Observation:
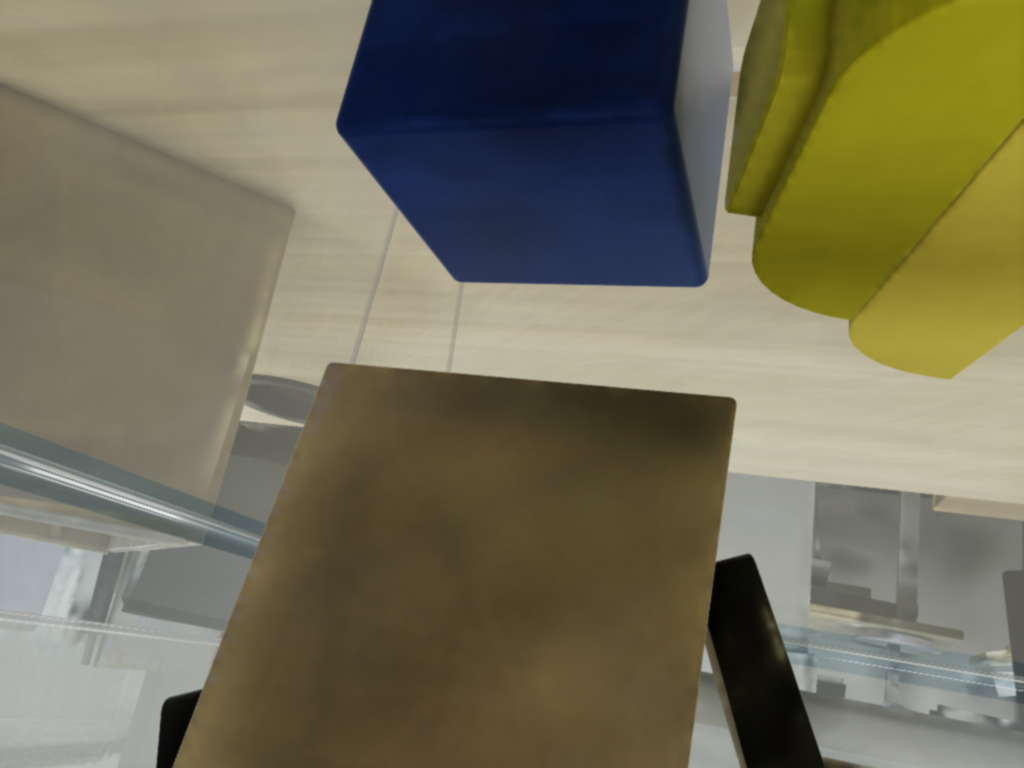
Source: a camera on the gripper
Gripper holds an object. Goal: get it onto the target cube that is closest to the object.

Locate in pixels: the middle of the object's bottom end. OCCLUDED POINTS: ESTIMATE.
(540, 459)
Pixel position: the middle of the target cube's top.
(536, 219)
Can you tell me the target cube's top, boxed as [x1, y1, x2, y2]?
[328, 112, 707, 292]
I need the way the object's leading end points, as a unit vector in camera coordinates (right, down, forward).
[0.20, -0.89, 0.42]
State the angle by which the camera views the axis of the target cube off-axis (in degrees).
60
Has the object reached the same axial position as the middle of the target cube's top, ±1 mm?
no
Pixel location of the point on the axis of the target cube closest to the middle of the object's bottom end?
(491, 450)
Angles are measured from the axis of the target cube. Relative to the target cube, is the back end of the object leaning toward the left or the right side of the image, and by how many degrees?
Toward the left side, 2 degrees
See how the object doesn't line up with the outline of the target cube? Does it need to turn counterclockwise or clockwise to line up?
counterclockwise
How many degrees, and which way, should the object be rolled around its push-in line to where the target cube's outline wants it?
9° counterclockwise.
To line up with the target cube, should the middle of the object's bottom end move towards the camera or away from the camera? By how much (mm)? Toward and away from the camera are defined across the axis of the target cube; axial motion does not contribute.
0.4 mm away
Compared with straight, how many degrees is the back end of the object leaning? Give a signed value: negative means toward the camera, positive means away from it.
-6°
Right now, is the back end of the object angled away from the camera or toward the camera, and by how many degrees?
Toward the camera, 6 degrees
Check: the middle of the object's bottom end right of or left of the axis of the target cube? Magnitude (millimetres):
7.5 mm right
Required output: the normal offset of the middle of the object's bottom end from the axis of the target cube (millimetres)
7.5
